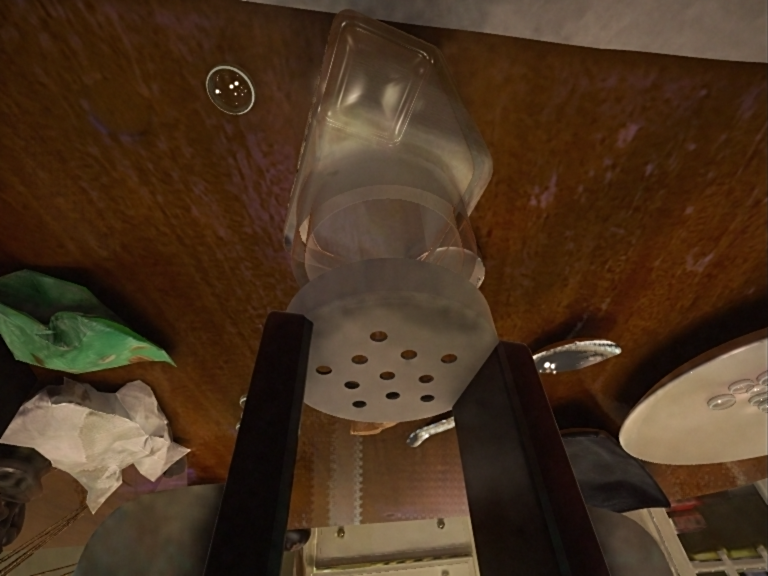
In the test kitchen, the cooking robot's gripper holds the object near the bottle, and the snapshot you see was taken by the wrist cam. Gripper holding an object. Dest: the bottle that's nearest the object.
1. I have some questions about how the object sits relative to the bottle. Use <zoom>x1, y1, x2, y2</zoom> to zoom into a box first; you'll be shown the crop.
<zoom>130, 110, 500, 480</zoom>
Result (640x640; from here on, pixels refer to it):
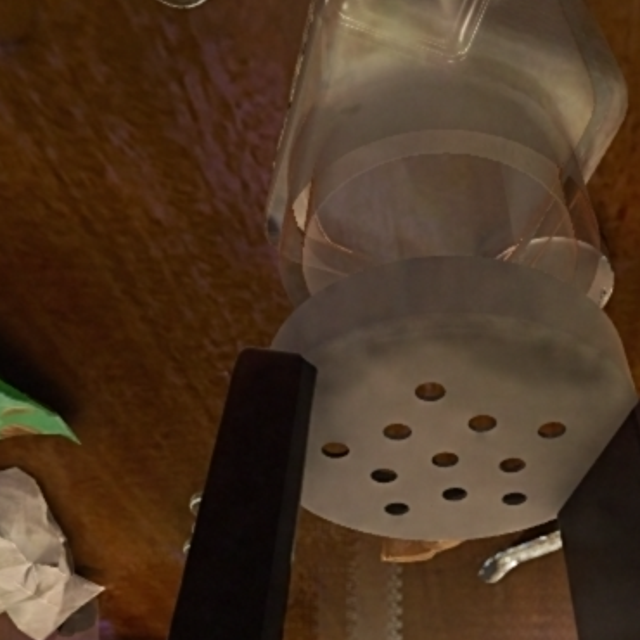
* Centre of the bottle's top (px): (440, 270)
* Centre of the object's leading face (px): (445, 388)
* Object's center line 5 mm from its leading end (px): (447, 424)
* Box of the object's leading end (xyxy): [265, 254, 624, 481]
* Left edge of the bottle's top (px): (279, 280)
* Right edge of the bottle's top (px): (601, 260)
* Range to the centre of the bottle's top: 8.1 cm
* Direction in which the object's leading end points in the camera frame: [-0.03, -0.71, 0.70]

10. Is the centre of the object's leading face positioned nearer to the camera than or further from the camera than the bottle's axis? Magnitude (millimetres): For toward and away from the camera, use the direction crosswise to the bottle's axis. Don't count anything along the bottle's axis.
Further, 7.8 mm

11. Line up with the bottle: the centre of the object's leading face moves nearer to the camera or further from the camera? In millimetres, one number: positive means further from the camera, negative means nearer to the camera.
-7.8

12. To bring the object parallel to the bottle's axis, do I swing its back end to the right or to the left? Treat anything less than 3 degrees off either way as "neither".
neither

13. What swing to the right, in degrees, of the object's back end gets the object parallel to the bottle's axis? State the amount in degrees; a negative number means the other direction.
1
